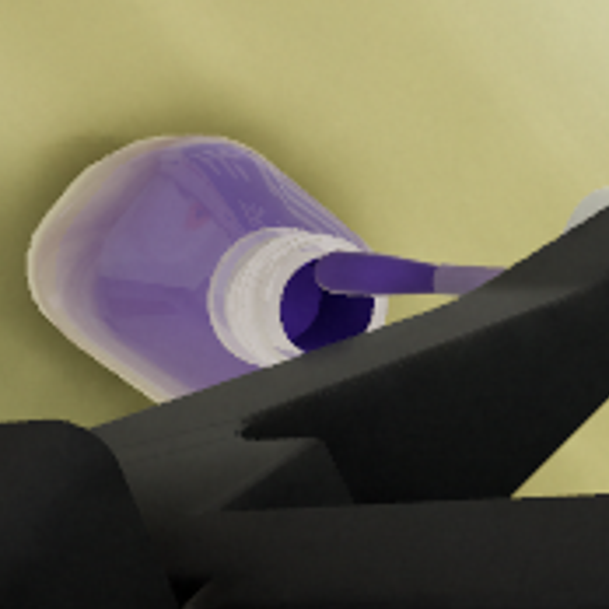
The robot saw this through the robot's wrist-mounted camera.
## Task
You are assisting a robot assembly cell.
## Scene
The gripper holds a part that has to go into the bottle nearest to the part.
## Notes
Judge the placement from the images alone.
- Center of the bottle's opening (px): (328, 306)
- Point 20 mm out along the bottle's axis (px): (426, 325)
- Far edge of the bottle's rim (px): (373, 313)
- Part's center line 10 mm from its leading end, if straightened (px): (369, 277)
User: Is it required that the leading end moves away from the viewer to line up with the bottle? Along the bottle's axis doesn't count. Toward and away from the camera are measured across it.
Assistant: Yes
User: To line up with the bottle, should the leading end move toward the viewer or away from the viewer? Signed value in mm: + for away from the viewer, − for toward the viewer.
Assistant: 2.0
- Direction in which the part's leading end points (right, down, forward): [-0.91, -0.02, 0.41]
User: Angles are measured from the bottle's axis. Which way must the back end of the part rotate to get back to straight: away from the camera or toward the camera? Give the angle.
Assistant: Toward the camera, 31°
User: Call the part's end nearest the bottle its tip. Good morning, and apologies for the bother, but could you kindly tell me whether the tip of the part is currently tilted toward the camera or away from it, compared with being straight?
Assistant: Toward
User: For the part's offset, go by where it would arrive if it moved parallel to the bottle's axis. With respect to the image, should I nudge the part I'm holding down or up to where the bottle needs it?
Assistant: down
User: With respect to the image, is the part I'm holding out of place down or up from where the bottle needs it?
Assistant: up
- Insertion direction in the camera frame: [-0.57, 0.03, 0.82]
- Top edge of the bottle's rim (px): (338, 257)
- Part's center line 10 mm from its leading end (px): (417, 277)
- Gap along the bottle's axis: 2.0 mm
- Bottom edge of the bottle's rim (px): (318, 355)
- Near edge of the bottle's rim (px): (282, 299)
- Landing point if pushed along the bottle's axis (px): (314, 269)
